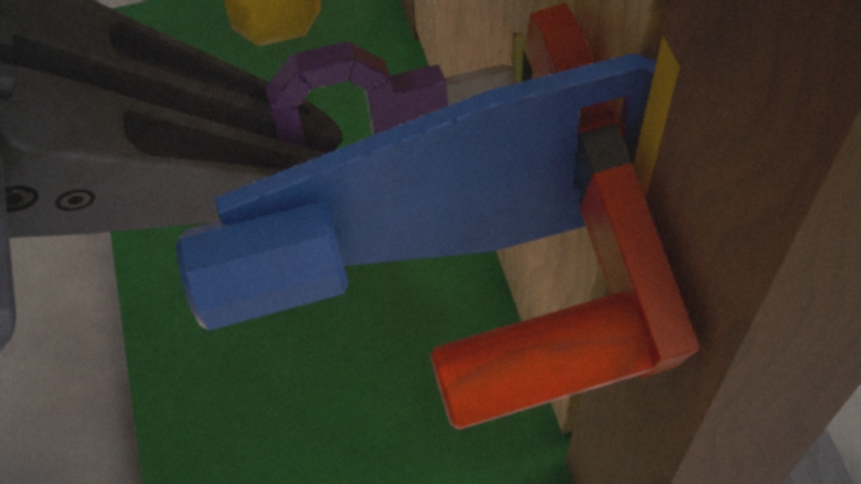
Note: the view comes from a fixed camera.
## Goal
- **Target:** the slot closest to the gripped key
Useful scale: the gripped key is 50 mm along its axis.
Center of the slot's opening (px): (526, 77)
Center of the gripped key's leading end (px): (515, 82)
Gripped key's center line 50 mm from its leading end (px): (278, 138)
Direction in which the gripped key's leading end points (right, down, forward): [0.96, -0.24, 0.11]
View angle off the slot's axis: 77.1°
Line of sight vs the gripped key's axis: 76.8°
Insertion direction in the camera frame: [0.96, -0.25, 0.10]
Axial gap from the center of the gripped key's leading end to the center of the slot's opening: 2 mm
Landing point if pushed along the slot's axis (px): (527, 79)
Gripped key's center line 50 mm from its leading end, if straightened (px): (278, 139)
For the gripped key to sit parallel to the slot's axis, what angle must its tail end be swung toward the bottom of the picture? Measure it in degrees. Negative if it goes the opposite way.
0.4
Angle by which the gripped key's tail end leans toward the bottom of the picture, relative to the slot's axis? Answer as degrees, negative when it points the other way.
-0.4
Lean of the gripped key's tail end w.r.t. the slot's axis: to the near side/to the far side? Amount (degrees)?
Near side, 0.9°
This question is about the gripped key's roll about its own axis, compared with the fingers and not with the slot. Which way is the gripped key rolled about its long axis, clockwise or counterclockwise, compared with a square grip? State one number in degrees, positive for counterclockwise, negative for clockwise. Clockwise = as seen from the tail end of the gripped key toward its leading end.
13.5
